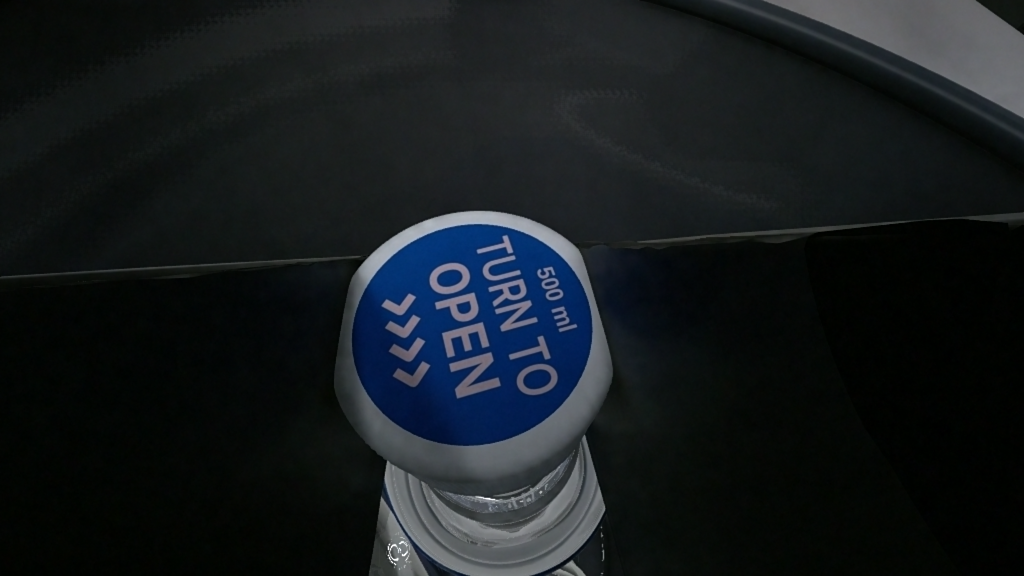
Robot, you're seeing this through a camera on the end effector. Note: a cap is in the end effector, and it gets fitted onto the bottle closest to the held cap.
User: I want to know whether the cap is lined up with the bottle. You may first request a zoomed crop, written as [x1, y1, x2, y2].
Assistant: [260, 156, 680, 576]
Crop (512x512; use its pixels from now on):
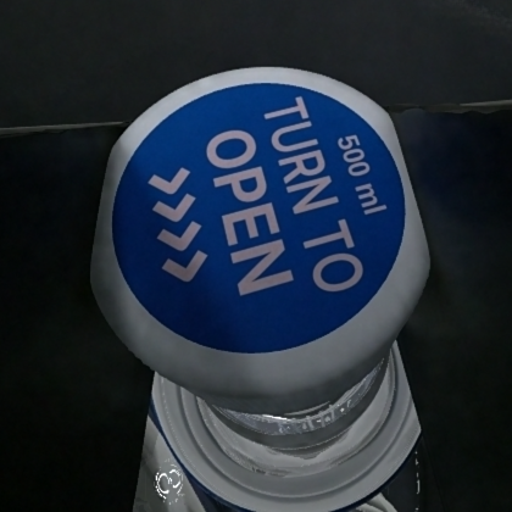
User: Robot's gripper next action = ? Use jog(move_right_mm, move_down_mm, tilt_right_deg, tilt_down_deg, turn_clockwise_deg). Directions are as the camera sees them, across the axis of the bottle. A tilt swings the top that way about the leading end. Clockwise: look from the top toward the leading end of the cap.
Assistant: jog(1.2, 4.4, 1, 3, 0)
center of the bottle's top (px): (285, 314)
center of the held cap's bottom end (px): (272, 260)
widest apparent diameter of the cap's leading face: 282 px
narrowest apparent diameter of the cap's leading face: 270 px
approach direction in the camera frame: [0.00, 0.43, 0.90]
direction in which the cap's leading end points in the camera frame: [0.01, 0.48, 0.88]
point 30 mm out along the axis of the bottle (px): (272, 251)
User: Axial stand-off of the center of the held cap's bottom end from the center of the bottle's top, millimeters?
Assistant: Hard to tell when looking along the axis: roughly 6 to 17 mm. A side view would help.
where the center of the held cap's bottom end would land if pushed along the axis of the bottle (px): (277, 280)
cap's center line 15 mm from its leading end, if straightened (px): (262, 216)
